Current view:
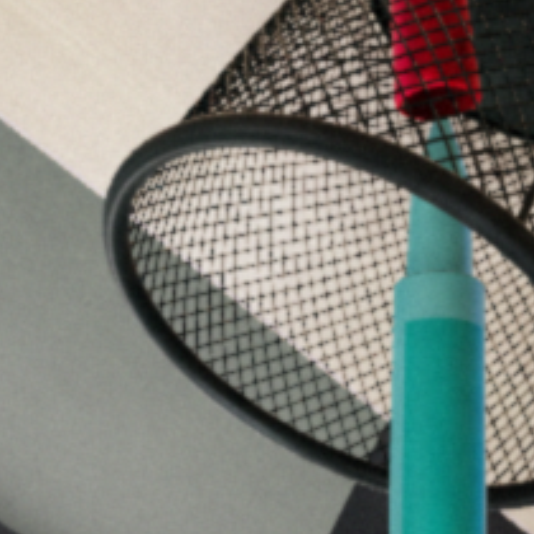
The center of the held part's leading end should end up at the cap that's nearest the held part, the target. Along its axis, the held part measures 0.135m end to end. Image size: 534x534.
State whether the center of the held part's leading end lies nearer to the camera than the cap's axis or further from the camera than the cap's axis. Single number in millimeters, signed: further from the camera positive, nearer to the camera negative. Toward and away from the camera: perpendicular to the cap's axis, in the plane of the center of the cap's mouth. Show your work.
Leading end at (441, 119), cap at (438, 103)
Gap along the axis ≈ 3.3 mm
Pushed straight in, it lands at (440, 103)
Its miss has a component of 1.0 px further from the camera
Scale that way ≈ 2.27 px/mm
Offset = 1.0 / 2.27 = 0.4 mm
Answer: 0.4
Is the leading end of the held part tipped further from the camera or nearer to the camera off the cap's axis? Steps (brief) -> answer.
If it were straight, the held part would be seen about 64° from end-on
It's seen about 58° from end-on
Its rear end leans 64 - 58 = 6° nearer to the camera, so its leading end points further from the camera
Answer: further
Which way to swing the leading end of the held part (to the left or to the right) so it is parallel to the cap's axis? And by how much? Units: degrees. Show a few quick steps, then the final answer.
Leading end at (441, 119)
50 mm back along its center line: (438, 366)
If it were straight, that would be at (467, 373)
The difference has a component of 27.6 px to the left
At about 5.73 px/mm, that's 27.6 / 5.73 = 4.8 mm
Its rear end leans asin(4.8 / 50) = 6° that way, so its leading end points to the right
Answer: left, 6 deg
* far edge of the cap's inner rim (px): (440, 118)
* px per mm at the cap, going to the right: 5.3
